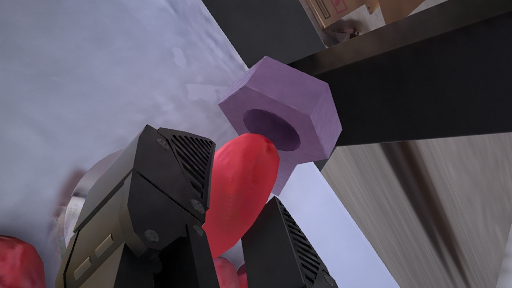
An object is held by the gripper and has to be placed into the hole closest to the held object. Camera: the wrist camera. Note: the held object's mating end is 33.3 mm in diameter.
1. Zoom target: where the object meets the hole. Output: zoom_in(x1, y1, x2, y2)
zoom_in(170, 80, 370, 280)
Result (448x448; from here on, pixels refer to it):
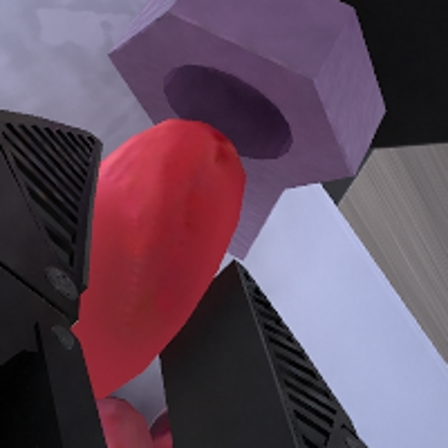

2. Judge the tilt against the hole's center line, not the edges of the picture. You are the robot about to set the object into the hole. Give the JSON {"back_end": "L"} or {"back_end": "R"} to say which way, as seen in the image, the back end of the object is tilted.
{"back_end": "L"}

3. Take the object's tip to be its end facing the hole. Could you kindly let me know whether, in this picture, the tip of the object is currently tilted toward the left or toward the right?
The tip is tilted toward the right.

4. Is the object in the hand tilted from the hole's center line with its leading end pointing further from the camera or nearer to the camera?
nearer

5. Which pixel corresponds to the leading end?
[217, 134]

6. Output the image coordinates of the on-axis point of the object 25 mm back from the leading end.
[154, 219]

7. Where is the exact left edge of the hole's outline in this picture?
[164, 78]

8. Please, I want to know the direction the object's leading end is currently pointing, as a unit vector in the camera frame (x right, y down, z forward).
[0.59, -0.78, 0.22]

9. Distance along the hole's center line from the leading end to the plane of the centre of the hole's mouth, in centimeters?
0.58 cm

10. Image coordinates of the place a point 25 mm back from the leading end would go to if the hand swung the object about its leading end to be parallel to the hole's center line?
[166, 220]

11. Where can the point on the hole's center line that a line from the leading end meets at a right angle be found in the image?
[215, 133]

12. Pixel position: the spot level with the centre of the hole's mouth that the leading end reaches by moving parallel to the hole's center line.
[228, 116]
